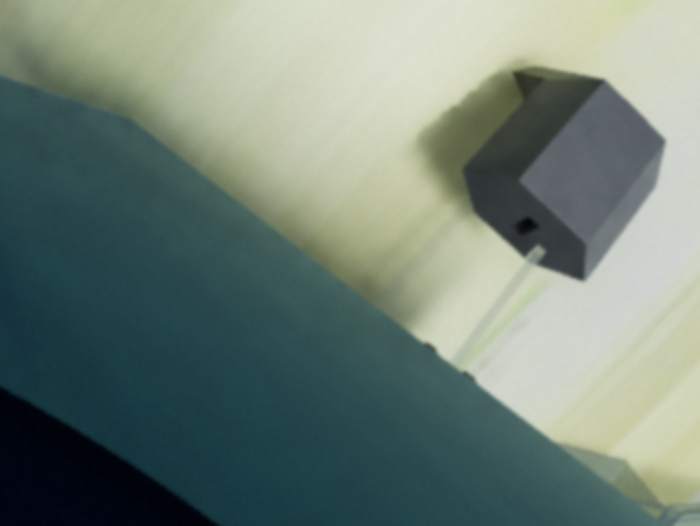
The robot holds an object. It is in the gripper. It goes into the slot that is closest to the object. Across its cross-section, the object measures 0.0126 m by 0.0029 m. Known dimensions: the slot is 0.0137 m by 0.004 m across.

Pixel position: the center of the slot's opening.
(524, 226)
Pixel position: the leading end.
(539, 250)
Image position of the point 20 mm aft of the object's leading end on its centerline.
(493, 311)
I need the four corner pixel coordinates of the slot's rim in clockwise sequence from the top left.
(510, 226), (528, 216), (540, 227), (521, 235)
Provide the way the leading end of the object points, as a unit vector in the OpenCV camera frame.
[0.61, -0.79, 0.00]
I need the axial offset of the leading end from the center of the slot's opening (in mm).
2.7
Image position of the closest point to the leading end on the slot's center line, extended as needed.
(518, 234)
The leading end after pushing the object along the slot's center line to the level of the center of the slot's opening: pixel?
(545, 243)
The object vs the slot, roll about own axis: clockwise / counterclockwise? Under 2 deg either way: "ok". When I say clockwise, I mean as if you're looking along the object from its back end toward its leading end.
counterclockwise
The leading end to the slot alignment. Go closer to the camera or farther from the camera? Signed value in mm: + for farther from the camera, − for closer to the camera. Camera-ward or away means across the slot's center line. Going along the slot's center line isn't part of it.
0.0
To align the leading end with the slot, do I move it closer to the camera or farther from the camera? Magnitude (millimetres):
0.0 mm
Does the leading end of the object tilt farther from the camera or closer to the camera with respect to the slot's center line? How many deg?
8 deg closer
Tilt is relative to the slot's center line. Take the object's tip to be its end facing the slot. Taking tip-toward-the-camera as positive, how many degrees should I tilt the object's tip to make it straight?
-8 degrees
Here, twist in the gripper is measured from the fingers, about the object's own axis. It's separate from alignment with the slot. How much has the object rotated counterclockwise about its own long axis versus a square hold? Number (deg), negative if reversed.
9
